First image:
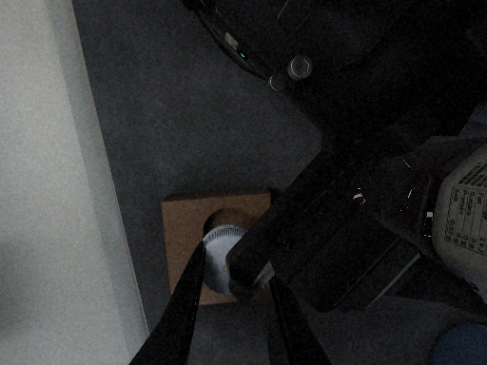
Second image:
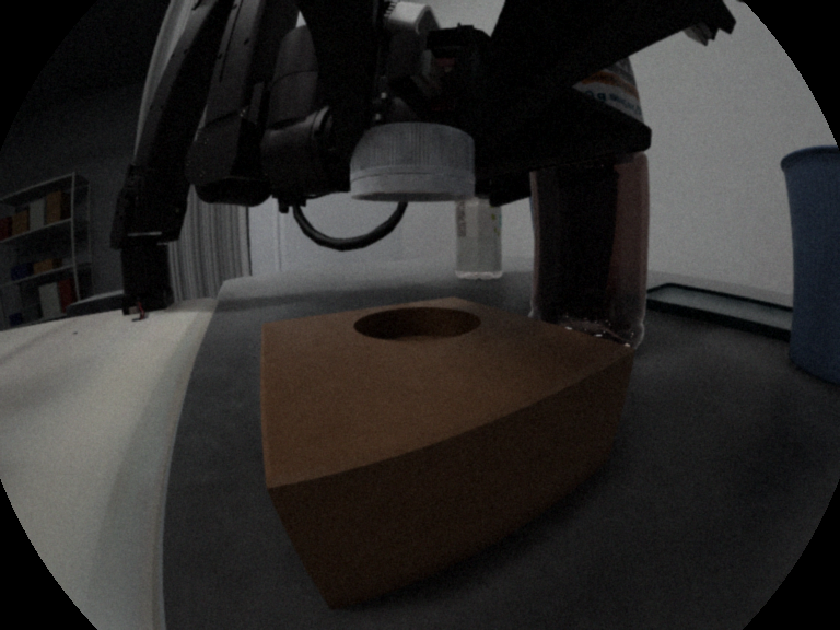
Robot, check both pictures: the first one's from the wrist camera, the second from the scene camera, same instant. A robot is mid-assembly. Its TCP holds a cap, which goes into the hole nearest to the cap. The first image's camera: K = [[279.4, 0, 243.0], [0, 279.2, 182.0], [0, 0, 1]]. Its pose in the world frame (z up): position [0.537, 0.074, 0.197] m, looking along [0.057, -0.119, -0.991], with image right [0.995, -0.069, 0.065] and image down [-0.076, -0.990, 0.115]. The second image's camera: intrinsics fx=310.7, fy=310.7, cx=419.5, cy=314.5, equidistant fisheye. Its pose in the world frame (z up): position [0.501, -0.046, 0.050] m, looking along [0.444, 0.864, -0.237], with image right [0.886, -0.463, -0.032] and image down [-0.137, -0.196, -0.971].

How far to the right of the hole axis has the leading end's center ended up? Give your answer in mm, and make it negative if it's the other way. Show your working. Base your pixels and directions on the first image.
Leading end at (229, 252), hole at (229, 233)
Gap along the axis ≈ 31.1 mm
Pushed straight in, it lands at (228, 233)
Its miss has a component of 0.4 px left
Scale that way ≈ 1.63 px/mm
Offset = 0.4 / 1.63 = 0.2 mm
=> -0.2
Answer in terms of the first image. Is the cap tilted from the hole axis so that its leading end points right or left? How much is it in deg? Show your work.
Leading end at (229, 252)
10 mm back along its center line: (230, 261)
If it were straight, that would be at (229, 259)
The difference has a component of 0.2 px right
At about 2.14 px/mm, that's 0.2 / 2.14 = 0.1 mm
Its rear end leans asin(0.1 / 10) = 1° that way, so its leading end points left
=> 1° left
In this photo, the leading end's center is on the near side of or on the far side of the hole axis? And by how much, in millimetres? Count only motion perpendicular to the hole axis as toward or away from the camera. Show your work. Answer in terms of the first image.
The first image: leading end at (229, 252), hole at (229, 233)
The second image: leading end at (412, 197), hole at (417, 320)
Let g be the gap along the axis, d the offset away from the first image's camera, and s the offset to the right in the first image
s ≈ -0.3 mm
In the first image it looks 9.2 mm out along the axis: 0.29 g + 0.96 d = 9.2
In the second image it looks 30.0 mm out along the axis: 0.97 g - 0.23 d + 0.11 s = 30.0
Solving: g = 31.0 mm, d = 0.2 mm
=> 0.2 mm to the far side
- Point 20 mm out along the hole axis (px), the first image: (229, 244)
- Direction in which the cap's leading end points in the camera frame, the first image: [-0.08, -0.18, 0.98]
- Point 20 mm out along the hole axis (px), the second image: (414, 242)
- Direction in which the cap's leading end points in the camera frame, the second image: [-0.01, 0.96, 0.29]
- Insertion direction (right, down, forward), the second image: [0.03, 0.97, 0.24]
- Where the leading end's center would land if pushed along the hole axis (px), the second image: (416, 321)
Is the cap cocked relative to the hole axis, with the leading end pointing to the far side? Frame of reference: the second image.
Yes
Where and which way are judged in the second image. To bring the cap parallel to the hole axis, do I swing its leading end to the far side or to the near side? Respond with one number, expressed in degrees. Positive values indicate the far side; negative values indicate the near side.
-3
